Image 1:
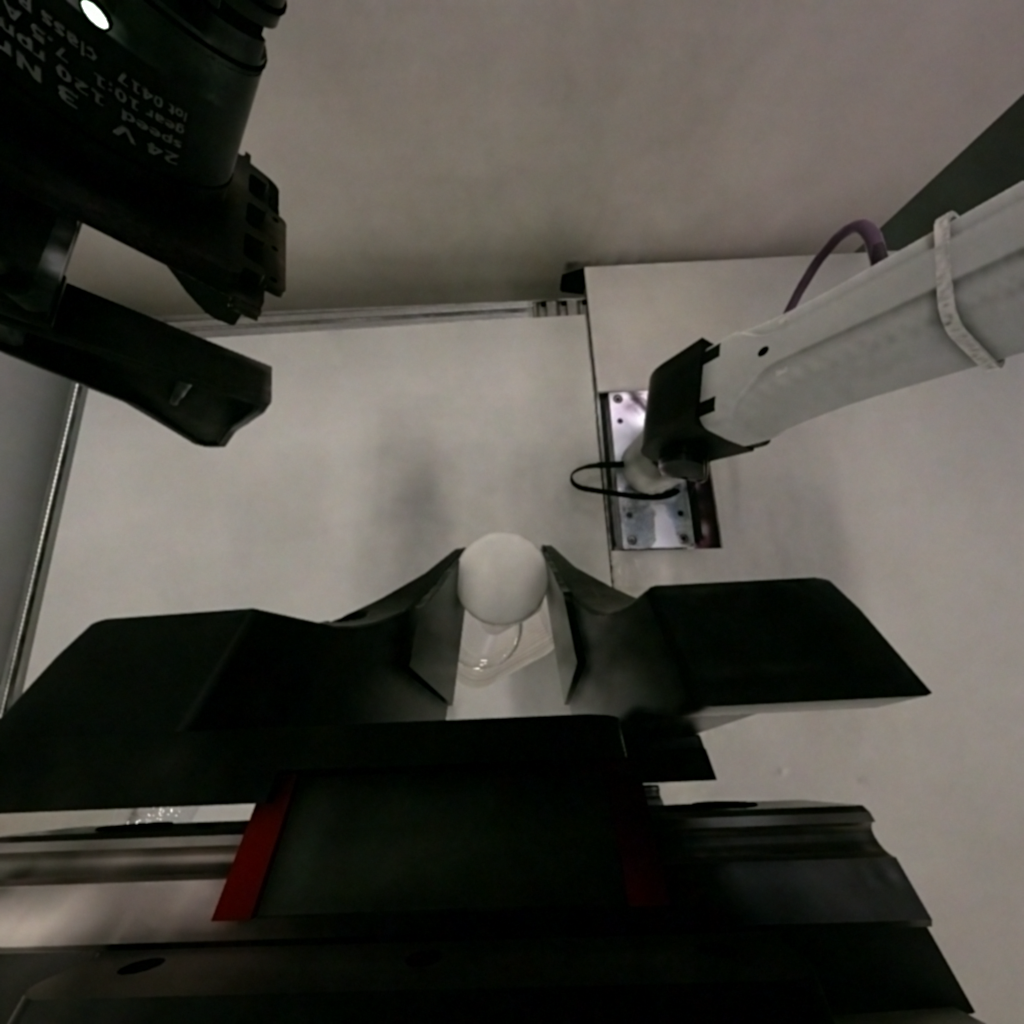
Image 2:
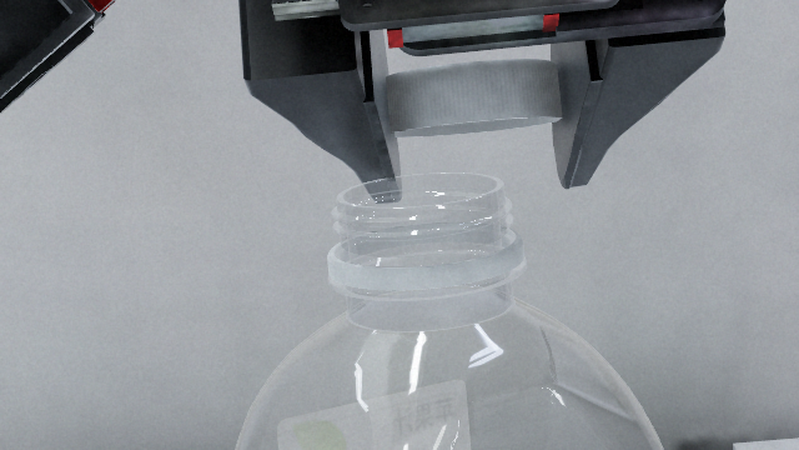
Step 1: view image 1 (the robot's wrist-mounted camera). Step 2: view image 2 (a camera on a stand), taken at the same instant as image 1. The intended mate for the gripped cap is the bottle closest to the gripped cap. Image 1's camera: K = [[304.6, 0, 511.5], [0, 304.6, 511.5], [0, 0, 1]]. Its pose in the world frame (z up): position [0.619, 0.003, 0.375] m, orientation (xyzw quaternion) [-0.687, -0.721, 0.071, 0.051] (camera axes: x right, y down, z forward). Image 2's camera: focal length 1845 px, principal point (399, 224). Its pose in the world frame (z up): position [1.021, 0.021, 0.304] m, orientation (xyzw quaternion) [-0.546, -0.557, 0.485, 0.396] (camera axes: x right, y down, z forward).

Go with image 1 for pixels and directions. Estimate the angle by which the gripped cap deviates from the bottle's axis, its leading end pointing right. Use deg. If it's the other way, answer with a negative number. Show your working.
Leading end at (503, 580)
10 mm back along its center line: (501, 575)
If it were straight, that would be at (501, 581)
The difference has a component of 0.3 px left
At about 2.41 px/mm, that's 0.3 / 2.41 = 0.1 mm
Its back end leans asin(0.1 / 10) = 1° that way, so its leading end points right
So: 1

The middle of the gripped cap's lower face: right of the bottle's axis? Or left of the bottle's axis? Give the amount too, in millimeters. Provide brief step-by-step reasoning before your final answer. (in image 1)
Leading end at (503, 580), bottle at (478, 630)
Gap along the axis ≈ 8.0 mm
Pushed straight on, it lands at (504, 579)
Its miss has a component of 24.9 px right
Scale that way ≈ 2.14 px/mm
Offset = 24.9 / 2.14 = 11.6 mm
So: Right, 11.6 mm

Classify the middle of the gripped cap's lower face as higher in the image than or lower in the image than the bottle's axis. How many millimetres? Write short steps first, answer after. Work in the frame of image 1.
Leading end at (503, 580), bottle at (478, 630)
Gap along the axis ≈ 8.0 mm
Pushed straight on, it lands at (504, 579)
Its miss has a component of 51.4 px up in the image
Scale that way ≈ 2.23 px/mm
Offset = 51.4 / 2.23 = 23.0 mm
So: Higher, 23.0 mm

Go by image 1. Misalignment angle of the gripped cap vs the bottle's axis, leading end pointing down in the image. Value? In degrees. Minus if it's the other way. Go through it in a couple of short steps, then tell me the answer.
Leading end at (503, 580)
10 mm back along its center line: (501, 575)
If it were straight, that would be at (501, 581)
The difference has a component of 5.7 px up in the image
At about 2.46 px/mm, that's 5.7 / 2.46 = 2.3 mm
Its back end leans asin(2.3 / 10) = 13° that way, so its leading end points down in the image
So: 13
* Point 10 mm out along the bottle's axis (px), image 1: (475, 635)
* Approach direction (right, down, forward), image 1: [0.02, 0.17, 0.98]
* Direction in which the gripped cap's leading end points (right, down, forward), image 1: [0.04, 0.39, 0.92]
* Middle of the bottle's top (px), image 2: (420, 189)
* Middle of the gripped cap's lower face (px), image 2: (473, 127)
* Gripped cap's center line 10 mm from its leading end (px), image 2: (469, 81)
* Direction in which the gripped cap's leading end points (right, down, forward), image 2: [0.09, 1.00, -0.01]
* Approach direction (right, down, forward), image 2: [0.09, 0.97, 0.22]
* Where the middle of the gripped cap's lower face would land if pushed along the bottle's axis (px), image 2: (476, 163)
